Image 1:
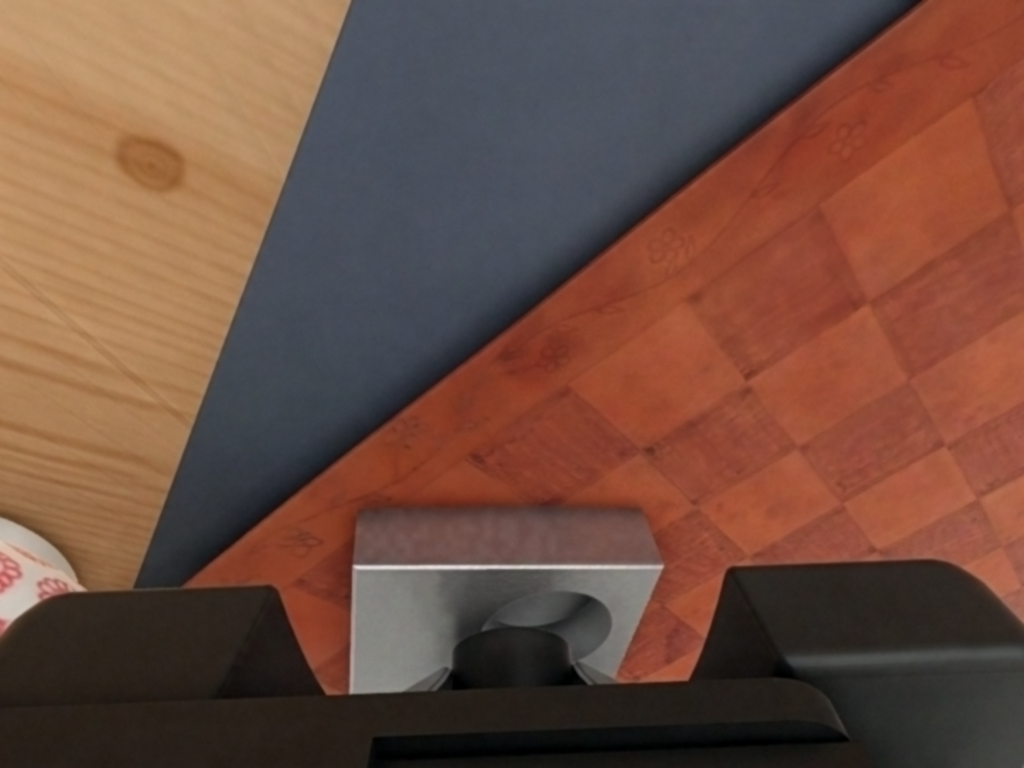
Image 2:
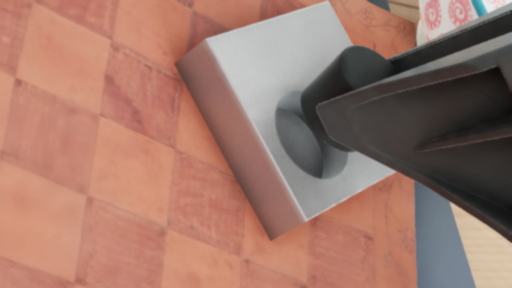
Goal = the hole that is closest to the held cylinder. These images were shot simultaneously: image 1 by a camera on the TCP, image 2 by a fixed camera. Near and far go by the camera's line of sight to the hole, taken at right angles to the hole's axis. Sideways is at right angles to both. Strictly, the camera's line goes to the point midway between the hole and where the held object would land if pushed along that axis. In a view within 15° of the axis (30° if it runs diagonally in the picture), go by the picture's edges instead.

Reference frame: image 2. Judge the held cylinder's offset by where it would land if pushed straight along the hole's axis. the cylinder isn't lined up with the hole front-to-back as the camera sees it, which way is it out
back, away from the camera
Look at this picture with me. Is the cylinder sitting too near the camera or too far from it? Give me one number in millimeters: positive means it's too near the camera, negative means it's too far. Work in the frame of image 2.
-9.3 mm
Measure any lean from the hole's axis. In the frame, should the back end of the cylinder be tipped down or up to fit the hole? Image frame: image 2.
down
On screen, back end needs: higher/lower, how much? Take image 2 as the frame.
Lower, 9°
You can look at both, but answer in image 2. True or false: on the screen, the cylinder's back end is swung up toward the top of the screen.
True
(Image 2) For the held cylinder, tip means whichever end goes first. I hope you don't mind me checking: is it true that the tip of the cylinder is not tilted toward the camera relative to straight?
No
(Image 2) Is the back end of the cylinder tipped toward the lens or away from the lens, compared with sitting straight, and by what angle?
Away from the lens, 4°
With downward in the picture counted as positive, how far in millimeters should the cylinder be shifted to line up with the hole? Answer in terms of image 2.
+0.8 mm
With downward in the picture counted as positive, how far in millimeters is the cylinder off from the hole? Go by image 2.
-0.8 mm
